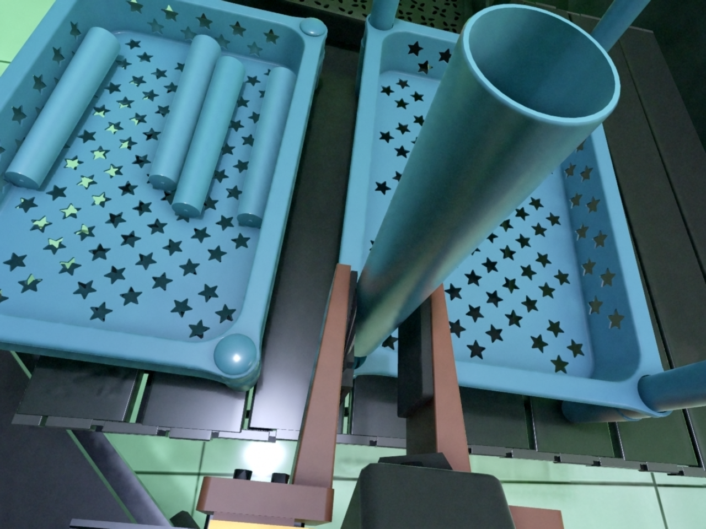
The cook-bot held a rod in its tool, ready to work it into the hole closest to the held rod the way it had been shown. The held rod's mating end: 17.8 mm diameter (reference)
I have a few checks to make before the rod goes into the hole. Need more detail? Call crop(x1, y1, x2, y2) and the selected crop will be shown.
crop(260, 230, 430, 400)
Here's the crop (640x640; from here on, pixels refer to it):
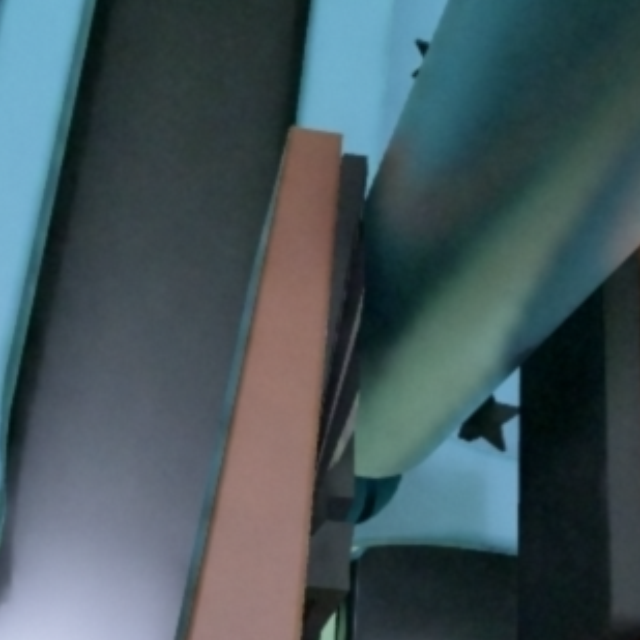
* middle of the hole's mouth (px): [329, 452]
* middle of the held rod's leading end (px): [369, 399]
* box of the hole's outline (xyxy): [255, 379, 403, 528]
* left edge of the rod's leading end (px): [289, 395]
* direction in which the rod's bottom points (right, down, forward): [-0.17, 0.42, 0.89]
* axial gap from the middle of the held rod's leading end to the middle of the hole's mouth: 34.0 mm
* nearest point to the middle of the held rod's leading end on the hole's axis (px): [380, 372]
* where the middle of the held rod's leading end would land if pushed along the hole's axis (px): [320, 475]
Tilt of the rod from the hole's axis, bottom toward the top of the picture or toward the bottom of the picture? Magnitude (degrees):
up, 1 deg
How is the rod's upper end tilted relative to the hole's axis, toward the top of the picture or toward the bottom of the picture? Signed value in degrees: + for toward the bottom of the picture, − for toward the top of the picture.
1
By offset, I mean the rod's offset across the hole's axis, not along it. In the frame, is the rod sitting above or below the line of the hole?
Below
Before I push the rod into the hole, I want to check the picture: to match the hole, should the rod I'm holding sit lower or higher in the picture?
higher
